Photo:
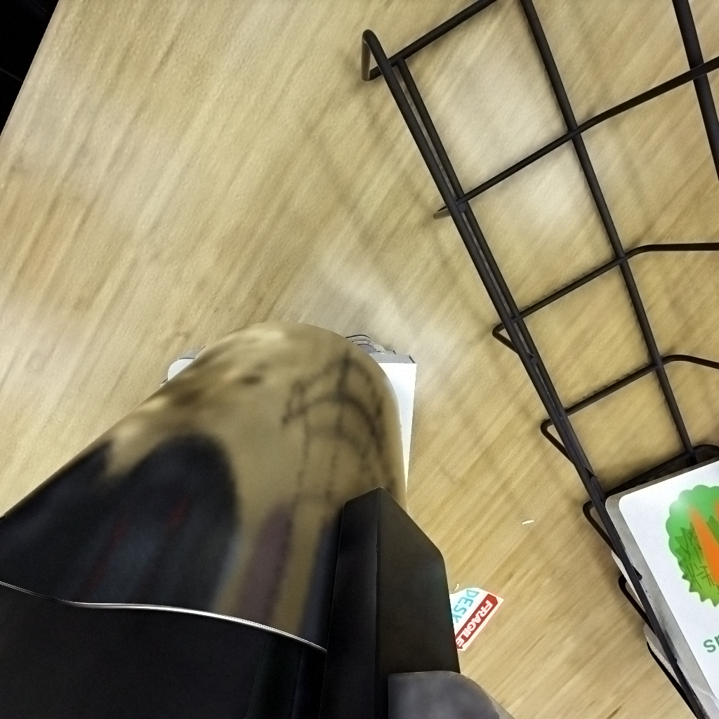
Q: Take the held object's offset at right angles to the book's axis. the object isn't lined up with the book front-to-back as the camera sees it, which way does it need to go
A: back, away from the camera
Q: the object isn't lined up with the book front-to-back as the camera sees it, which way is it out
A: forward, toward the camera
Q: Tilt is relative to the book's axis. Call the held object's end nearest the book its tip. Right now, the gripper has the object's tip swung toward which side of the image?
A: Right
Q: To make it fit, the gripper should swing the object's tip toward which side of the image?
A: Left
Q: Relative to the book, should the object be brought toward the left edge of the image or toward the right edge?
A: It should be brought toward the right edge.
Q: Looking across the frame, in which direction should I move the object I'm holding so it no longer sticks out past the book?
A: To the right.
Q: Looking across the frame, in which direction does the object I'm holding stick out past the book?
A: To the left.
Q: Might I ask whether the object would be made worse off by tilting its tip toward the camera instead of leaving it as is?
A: Yes
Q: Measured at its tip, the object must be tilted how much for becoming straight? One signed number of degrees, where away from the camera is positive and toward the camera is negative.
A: +9.9°
